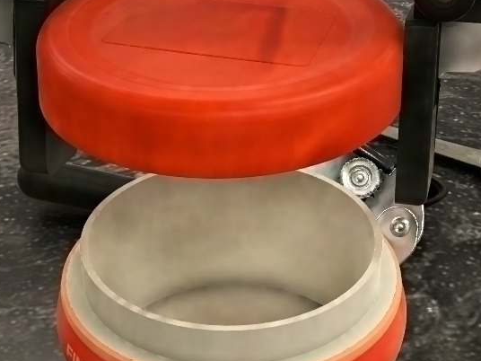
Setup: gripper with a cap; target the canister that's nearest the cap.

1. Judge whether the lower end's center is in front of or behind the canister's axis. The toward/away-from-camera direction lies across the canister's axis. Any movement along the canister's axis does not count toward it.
behind
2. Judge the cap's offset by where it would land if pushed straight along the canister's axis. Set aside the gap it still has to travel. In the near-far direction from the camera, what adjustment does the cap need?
Move it nearer the camera.
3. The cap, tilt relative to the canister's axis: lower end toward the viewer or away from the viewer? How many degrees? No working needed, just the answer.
toward, 1°
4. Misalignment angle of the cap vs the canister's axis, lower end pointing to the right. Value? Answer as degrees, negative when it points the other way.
+1
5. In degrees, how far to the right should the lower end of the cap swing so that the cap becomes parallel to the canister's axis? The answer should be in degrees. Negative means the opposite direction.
-1
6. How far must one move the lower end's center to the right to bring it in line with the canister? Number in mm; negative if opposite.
+1.4
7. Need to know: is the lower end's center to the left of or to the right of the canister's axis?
left
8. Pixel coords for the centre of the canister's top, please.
(231, 234)
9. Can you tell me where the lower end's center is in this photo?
(223, 86)
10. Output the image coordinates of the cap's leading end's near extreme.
(223, 179)
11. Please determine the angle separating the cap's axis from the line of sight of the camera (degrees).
64°
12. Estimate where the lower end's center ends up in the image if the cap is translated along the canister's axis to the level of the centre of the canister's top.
(225, 214)
